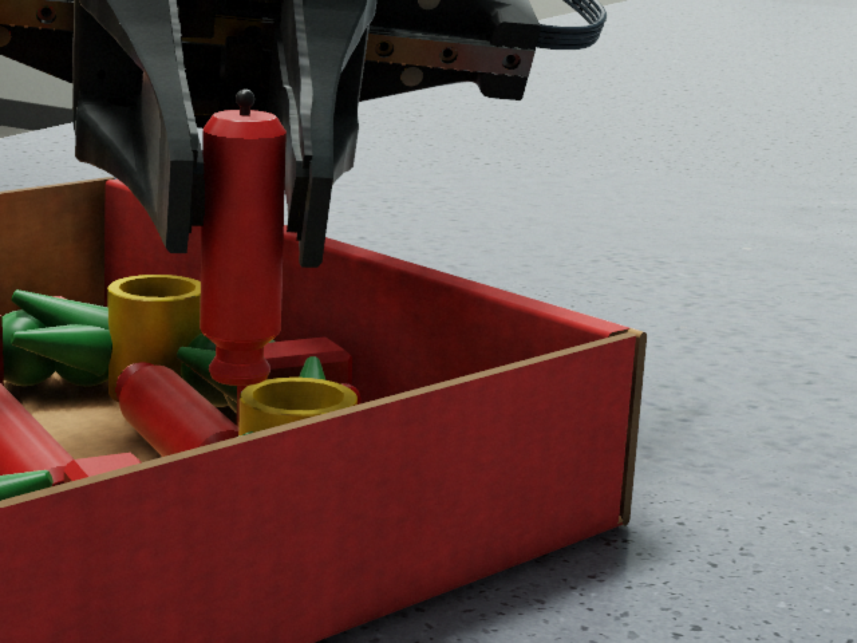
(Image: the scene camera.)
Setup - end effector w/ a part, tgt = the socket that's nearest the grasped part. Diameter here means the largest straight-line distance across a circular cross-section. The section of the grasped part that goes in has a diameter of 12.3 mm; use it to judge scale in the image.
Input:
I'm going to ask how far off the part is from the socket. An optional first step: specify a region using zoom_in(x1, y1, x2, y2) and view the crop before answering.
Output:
zoom_in(90, 100, 450, 460)
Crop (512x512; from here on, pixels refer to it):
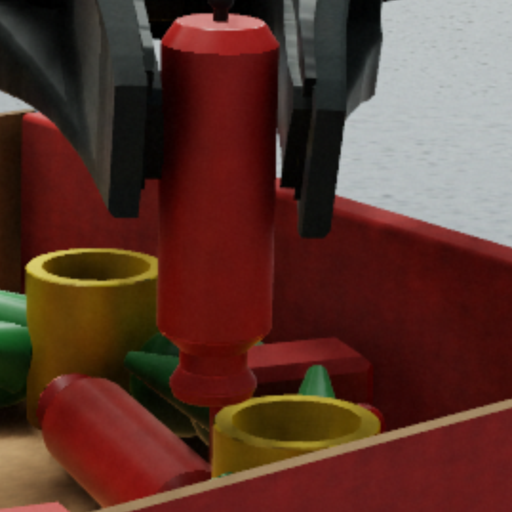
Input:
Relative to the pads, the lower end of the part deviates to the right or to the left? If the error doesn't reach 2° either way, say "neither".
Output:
neither
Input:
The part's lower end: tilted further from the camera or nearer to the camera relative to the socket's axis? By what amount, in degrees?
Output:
0°
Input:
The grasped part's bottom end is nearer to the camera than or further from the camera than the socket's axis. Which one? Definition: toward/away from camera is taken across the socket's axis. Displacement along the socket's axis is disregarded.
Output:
nearer
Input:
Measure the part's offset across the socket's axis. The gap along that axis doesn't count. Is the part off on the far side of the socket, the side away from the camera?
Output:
No
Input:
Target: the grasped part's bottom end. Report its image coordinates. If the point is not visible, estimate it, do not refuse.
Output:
(212, 395)
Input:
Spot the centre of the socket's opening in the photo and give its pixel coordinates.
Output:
(297, 420)
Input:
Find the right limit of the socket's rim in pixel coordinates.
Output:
(362, 421)
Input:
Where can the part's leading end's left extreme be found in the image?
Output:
(169, 394)
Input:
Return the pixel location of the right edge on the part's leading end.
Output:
(256, 396)
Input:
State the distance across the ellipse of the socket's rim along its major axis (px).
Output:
129
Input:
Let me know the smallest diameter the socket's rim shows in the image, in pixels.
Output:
41
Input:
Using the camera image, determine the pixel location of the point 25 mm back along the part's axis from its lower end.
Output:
(216, 222)
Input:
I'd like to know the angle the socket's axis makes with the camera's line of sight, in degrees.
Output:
71
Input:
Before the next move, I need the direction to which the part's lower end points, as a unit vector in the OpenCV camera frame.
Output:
[-0.05, 0.96, 0.28]
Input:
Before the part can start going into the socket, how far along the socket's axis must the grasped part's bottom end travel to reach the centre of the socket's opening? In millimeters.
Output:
5.1 mm
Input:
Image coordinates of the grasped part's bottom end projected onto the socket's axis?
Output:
(298, 386)
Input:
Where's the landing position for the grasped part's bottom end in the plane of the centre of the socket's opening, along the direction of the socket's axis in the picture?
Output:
(212, 429)
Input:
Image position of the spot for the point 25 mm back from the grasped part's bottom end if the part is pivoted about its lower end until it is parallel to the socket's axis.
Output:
(215, 222)
